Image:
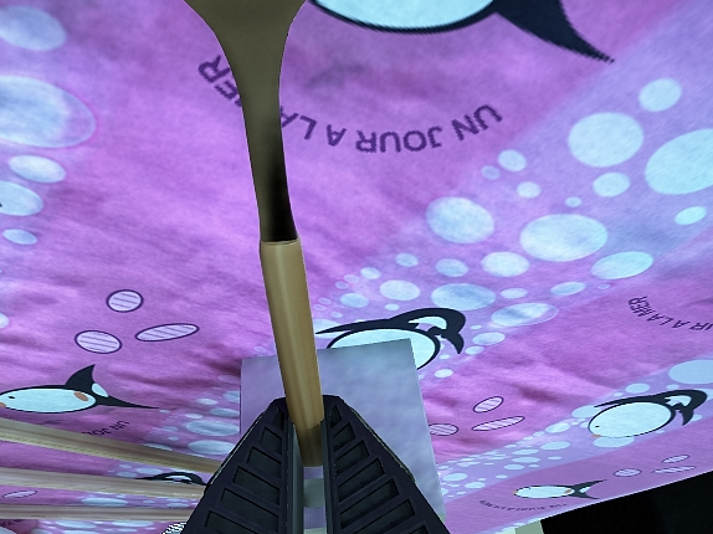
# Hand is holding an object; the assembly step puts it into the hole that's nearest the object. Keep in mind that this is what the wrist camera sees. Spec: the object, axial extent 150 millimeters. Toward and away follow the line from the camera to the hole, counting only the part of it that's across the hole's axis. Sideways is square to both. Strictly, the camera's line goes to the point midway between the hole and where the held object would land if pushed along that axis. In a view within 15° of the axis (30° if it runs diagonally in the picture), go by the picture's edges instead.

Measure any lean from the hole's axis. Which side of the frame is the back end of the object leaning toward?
Right
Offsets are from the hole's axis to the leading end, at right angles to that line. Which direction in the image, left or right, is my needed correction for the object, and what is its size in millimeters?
Left, 3.6 mm
